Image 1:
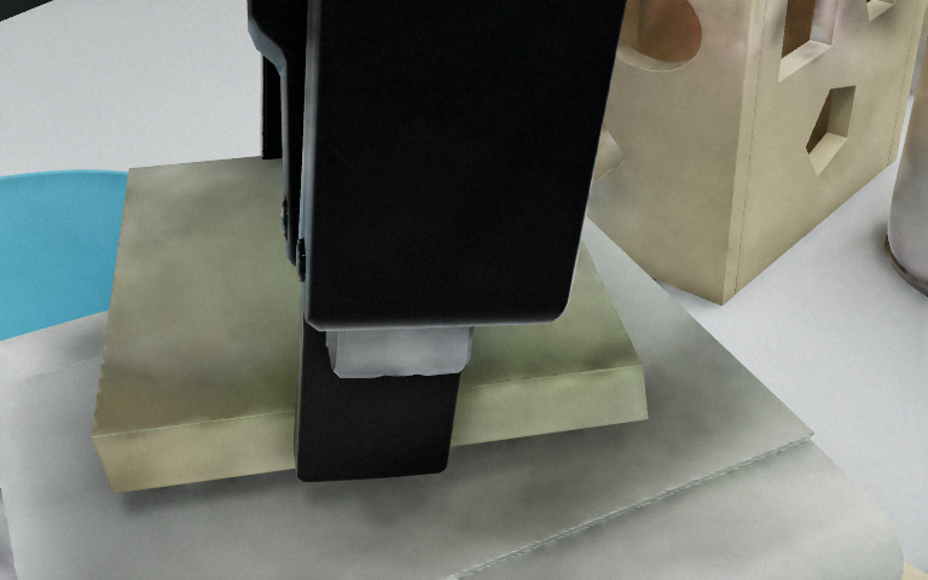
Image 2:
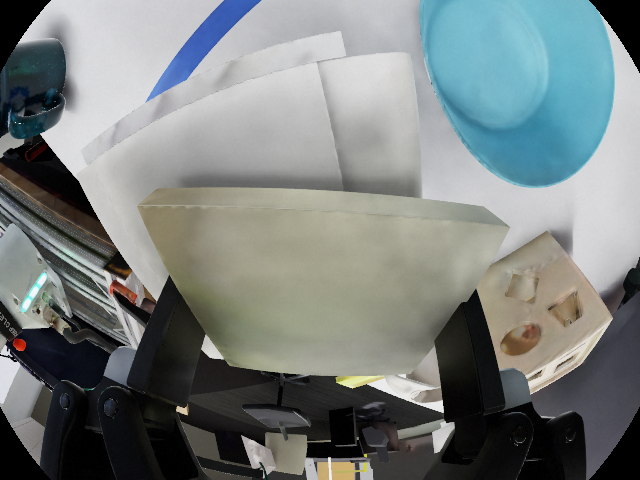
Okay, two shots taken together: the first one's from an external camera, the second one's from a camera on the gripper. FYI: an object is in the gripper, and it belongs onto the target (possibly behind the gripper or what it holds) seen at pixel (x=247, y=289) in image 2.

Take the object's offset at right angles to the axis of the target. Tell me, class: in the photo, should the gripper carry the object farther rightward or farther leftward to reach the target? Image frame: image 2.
It should carry it farther leftward.

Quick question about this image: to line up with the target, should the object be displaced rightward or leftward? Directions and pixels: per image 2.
It should be displaced leftward.

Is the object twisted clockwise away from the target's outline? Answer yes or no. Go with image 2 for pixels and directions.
Yes

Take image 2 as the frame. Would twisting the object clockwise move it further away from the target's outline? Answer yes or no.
Yes

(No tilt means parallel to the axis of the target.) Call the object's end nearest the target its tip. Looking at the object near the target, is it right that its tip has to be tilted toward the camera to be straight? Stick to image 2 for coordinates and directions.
No
